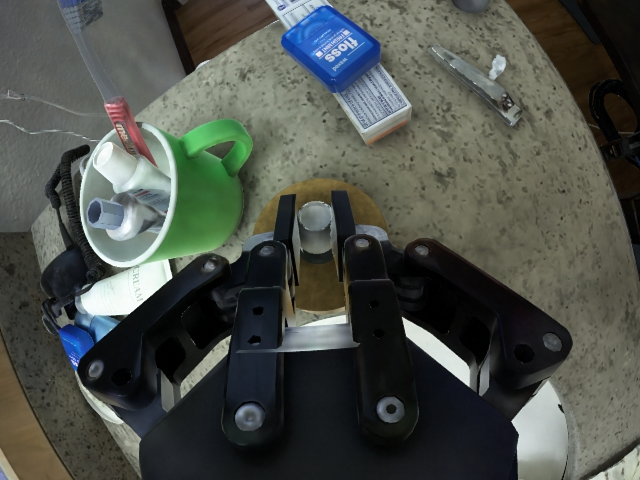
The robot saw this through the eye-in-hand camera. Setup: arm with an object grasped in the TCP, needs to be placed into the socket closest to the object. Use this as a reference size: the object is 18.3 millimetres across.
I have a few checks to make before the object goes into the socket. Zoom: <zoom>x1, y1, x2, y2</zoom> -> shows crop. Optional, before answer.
<zoom>260, 190, 360, 290</zoom>
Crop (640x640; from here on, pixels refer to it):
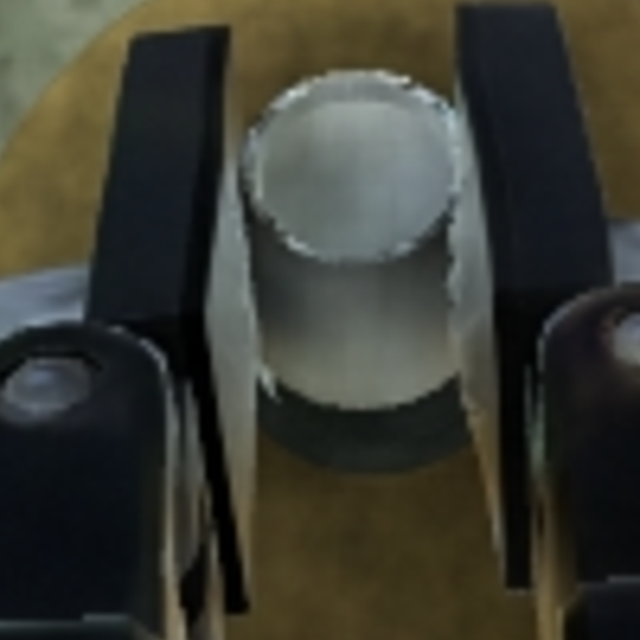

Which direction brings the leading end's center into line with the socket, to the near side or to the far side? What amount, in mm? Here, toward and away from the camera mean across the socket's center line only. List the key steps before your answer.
Leading end at [366, 299], socket at [377, 322]
Gap along the axis ≈ 8.6 mm
Pushed straight in, it lands at [377, 331]
Its miss has a component of 8.1 px to the near side
Scale that way ≈ 12.45 px/mm
Offset = 8.1 / 12.45 = 0.7 mm
Answer: far side, 0.7 mm

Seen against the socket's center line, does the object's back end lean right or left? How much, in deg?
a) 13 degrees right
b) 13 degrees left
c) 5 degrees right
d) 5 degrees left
c

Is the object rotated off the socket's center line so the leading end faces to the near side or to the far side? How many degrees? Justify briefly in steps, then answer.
If it were straight, the object would be seen about 18° from end-on
It's seen about 27° from end-on
Its back end leans 27 - 18 = 9° to the far side, so its leading end points to the near side
Answer: near side, 9 degrees

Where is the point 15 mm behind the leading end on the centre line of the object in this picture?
[356, 196]

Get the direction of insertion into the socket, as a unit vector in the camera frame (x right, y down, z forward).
[0.08, 0.28, 0.96]

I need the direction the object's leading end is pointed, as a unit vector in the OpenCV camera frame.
[0.04, 0.44, 0.89]

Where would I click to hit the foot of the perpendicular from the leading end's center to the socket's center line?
[367, 290]

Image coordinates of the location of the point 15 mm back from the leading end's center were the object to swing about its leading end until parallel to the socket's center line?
[345, 233]

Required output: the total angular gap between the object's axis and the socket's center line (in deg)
10 degrees
